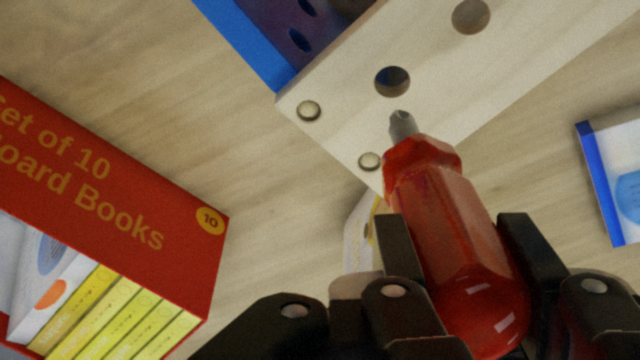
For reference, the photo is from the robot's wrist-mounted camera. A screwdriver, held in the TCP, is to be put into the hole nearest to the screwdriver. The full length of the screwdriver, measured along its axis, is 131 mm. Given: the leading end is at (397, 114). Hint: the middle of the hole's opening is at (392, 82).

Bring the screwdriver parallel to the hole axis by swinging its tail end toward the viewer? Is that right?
no

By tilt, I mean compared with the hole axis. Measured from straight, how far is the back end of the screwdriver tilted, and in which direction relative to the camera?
12°, toward the camera

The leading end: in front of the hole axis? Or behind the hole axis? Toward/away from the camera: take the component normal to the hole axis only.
in front

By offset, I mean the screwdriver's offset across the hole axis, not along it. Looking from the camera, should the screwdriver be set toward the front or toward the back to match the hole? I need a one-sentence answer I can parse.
It should be set toward the back.

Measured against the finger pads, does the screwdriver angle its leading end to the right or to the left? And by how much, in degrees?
1 deg left

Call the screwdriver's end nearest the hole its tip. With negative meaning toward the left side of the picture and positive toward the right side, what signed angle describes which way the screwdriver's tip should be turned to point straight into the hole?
+5°

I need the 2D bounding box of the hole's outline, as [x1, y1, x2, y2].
[374, 66, 410, 97]

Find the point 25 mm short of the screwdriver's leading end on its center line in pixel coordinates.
(406, 138)

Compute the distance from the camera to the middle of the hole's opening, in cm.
28.9 cm

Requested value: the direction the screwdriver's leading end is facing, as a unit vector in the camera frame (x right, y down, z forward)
[-0.02, -0.41, 0.91]

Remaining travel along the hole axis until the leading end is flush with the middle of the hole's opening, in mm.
29.1 mm

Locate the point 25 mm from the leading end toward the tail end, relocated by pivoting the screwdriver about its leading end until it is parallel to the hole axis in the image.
(401, 152)

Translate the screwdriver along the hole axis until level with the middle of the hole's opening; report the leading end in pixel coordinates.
(393, 77)

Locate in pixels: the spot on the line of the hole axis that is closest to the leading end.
(395, 119)

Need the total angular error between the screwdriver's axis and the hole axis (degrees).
13
